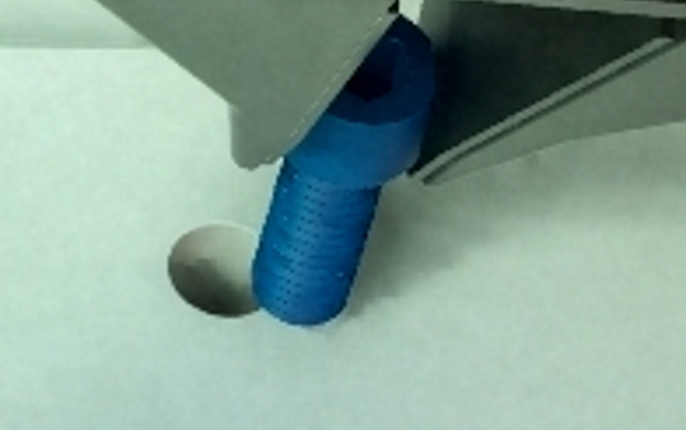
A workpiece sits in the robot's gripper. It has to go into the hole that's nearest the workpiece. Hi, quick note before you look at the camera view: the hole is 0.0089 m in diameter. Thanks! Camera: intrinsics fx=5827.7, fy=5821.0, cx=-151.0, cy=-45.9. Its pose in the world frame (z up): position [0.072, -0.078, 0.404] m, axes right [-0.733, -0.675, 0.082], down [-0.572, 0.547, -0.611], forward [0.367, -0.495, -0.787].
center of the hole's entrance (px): [224, 269]
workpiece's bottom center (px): [298, 286]
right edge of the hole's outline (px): [279, 282]
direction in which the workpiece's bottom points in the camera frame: [-0.11, 0.66, 0.74]
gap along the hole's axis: 1 mm
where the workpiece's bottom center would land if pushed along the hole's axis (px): [296, 296]
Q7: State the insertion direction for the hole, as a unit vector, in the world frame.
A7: [0.00, 0.00, -1.00]
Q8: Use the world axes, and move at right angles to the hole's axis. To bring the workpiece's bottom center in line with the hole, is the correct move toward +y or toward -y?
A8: +y
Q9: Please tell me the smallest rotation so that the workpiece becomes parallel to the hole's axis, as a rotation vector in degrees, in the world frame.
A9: [-4, -1, 0]
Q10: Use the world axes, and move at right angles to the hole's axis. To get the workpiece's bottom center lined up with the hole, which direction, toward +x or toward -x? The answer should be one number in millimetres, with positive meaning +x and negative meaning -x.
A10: 6
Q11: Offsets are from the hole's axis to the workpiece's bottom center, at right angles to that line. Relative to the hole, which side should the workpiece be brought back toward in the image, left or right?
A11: Left
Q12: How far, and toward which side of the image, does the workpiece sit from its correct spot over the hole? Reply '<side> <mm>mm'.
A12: right 6mm
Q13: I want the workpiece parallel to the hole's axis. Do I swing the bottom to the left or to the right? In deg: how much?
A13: 1° right
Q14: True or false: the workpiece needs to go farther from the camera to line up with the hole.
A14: True
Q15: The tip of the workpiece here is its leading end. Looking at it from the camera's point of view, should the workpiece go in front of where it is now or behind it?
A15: behind
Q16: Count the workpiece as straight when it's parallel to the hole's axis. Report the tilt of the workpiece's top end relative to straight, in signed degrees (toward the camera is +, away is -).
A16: -4°
